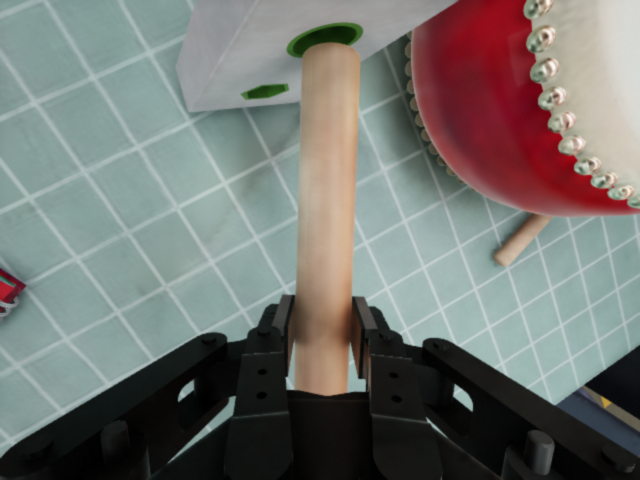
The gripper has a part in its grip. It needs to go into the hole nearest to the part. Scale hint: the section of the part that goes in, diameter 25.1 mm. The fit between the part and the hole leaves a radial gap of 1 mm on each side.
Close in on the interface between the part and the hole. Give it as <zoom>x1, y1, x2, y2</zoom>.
<zoom>180, 0, 490, 310</zoom>
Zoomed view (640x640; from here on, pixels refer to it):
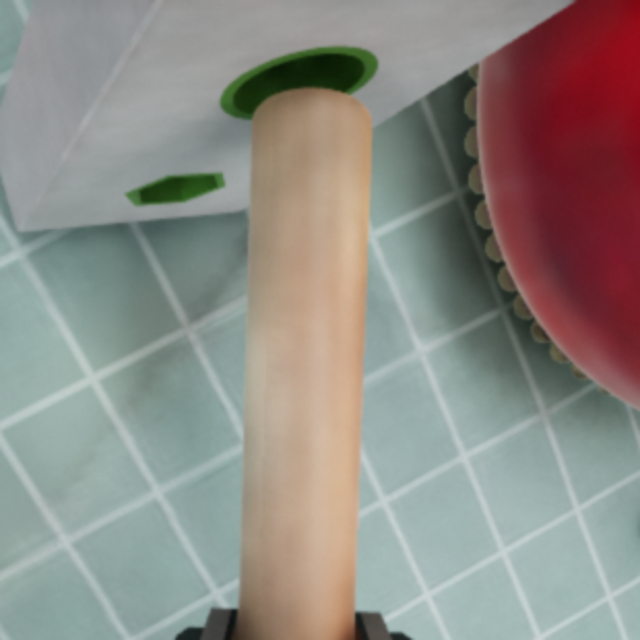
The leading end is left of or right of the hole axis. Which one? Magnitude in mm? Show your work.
Leading end at (312, 109), hole at (298, 87)
Gap along the axis ≈ 4.1 mm
Pushed straight in, it lands at (308, 87)
Its miss has a component of 10.1 px right
Scale that way ≈ 4.98 px/mm
Offset = 10.1 / 4.98 = 2.0 mm
Answer: Right, 2.0 mm
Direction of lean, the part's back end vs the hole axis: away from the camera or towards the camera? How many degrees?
Towards, 5 degrees
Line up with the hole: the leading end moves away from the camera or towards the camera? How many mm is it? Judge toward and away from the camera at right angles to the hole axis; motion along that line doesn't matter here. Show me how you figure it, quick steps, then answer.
Leading end at (312, 109), hole at (298, 87)
Gap along the axis ≈ 4.1 mm
Pushed straight in, it lands at (308, 87)
Its miss has a component of 3.2 px away from the camera
Scale that way ≈ 1.84 px/mm
Offset = 3.2 / 1.84 = 1.7 mm
Answer: Towards, 1.7 mm
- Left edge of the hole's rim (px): (233, 104)
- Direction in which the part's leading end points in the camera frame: [0.03, -0.98, -0.18]
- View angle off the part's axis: 69 degrees
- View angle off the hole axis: 71 degrees
